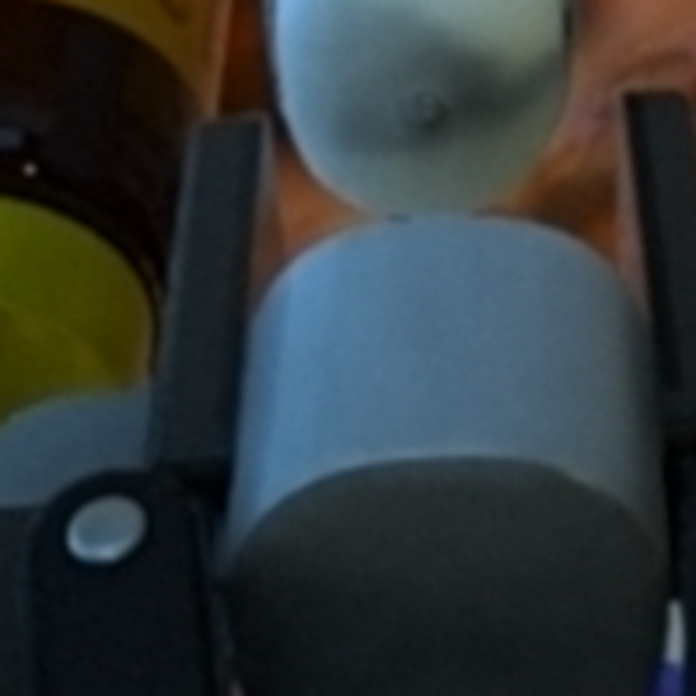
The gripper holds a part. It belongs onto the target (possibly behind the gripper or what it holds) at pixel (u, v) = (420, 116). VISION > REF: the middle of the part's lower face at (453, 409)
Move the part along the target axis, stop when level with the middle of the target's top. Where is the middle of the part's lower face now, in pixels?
(452, 130)
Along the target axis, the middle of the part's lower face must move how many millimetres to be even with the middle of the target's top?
32 mm
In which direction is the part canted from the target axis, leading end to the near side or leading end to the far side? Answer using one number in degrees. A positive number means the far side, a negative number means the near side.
-1
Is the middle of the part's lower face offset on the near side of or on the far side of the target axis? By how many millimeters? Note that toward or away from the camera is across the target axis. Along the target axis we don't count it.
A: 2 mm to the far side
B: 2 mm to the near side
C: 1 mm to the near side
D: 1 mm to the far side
A
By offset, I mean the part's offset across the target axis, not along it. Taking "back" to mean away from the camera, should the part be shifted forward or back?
forward
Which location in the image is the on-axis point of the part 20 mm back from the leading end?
(450, 639)
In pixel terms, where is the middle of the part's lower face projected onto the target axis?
(416, 396)
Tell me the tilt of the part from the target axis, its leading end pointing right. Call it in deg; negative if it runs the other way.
1
